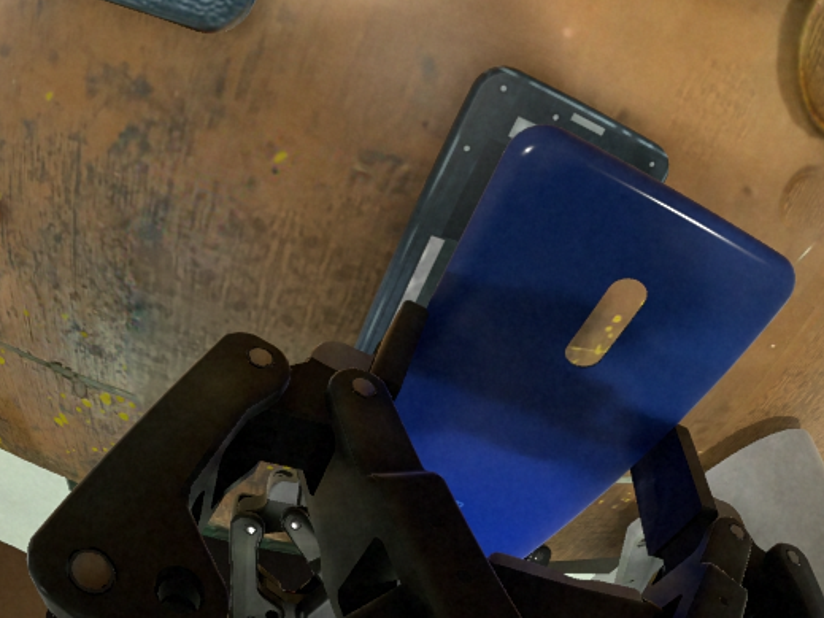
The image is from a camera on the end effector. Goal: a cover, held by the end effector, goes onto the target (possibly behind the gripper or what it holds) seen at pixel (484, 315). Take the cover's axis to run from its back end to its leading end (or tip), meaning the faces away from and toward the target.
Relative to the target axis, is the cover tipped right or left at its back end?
left

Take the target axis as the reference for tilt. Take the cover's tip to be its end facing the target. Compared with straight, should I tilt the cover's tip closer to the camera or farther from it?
Closer to the camera.

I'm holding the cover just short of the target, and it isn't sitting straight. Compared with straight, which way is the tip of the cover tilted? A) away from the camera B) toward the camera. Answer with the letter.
A

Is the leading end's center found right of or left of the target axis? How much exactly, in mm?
2.5 mm left

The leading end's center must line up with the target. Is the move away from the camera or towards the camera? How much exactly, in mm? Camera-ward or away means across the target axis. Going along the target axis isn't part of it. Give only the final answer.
3.2 mm towards

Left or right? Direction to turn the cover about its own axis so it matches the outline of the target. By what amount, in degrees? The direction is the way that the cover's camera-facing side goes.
1° right

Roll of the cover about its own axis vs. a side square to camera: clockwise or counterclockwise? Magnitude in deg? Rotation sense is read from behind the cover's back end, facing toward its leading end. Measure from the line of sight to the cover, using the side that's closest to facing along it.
21° clockwise
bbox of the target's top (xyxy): [321, 55, 681, 467]
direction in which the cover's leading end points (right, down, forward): [0.12, -0.43, 0.89]
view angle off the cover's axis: 48°
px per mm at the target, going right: 2.7
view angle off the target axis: 38°
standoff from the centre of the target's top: 53.8 mm
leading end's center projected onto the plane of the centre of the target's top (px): x=480, y=324
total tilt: 20°
